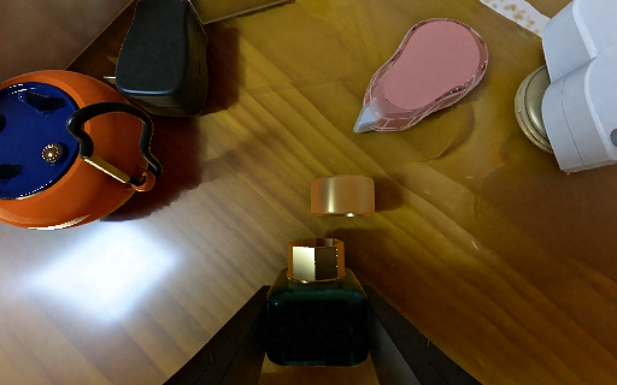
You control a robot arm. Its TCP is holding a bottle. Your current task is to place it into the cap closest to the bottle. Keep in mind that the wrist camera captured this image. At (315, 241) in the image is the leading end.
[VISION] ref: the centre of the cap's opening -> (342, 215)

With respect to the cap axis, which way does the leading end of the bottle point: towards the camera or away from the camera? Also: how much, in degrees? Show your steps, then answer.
If it were straight, the bottle would be seen about 94° from end-on
It's seen about 98° from end-on
Its tail end leans 98 - 94 = 4° away from the camera, so its leading end points towards the camera
Final answer: Towards, 4°
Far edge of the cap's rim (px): (340, 216)
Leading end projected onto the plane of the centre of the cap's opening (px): (315, 214)
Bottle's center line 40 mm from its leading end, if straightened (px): (314, 336)
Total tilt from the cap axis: 4°
